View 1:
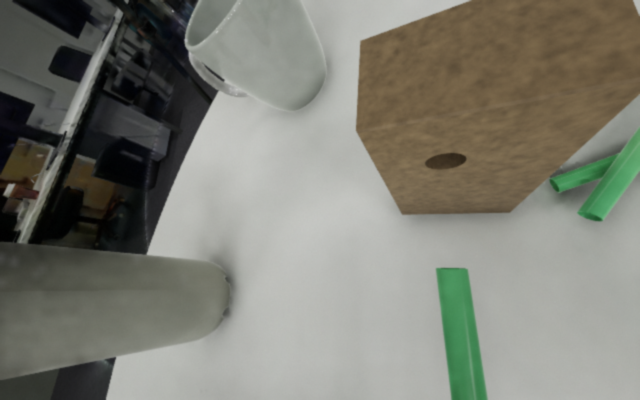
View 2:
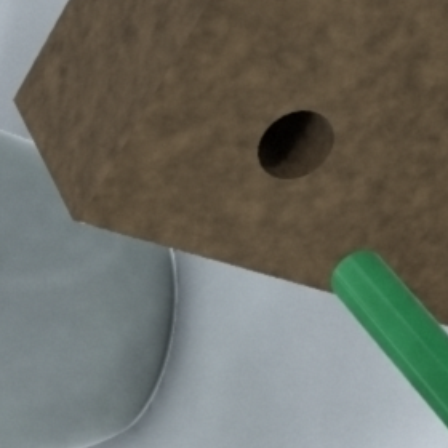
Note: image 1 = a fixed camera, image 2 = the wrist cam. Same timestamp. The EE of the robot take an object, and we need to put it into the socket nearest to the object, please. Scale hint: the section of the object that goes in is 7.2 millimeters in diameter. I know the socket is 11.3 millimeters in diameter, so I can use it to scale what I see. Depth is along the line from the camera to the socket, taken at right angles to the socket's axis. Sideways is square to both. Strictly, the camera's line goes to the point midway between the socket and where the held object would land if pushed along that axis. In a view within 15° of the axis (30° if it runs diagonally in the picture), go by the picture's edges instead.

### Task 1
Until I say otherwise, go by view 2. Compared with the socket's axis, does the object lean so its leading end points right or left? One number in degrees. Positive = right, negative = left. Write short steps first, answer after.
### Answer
Leading end at [356, 274]
20 mm back along its center line: [437, 368]
If it were straight, that would be at [423, 374]
The difference has a component of 14.9 px right
At about 8.53 px/mm, that's 14.9 / 8.53 = 1.7 mm
Its back end leans asin(1.7 / 20) = 5° that way, so its leading end points left
Answer: -5
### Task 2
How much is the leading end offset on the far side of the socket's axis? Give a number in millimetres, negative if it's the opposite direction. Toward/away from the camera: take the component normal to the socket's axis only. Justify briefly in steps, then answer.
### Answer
View 2: leading end at [356, 274], socket at [296, 145]
View 1: leading end at [451, 268], socket at [445, 161]
Let g be the gap along the axis, d the offset away from view 2's camera, and s the offset to the right in view 2
s ≈ -3.0 mm
In view 2 it looks 17.5 mm out along the axis: 0.64 g + 0.77 d + 0.01 s = 17.5
In view 1 it looks 26.9 mm out along the axis: 0.9 g + 0.36 d + 0.23 s = 26.9
Solving: g = 32.3 mm, d = -4.1 mm
Answer: -4.1
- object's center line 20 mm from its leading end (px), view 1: [463, 358]
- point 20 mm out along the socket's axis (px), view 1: [449, 225]
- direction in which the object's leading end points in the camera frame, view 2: [-0.55, -0.56, 0.62]
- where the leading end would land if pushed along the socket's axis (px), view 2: [265, 139]
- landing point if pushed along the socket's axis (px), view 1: [443, 155]
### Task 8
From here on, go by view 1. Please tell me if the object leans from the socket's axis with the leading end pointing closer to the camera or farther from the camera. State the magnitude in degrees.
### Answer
closer, 4°
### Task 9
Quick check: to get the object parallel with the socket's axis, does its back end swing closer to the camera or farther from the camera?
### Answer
closer
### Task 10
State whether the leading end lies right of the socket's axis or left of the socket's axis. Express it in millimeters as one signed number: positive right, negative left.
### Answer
-0.4
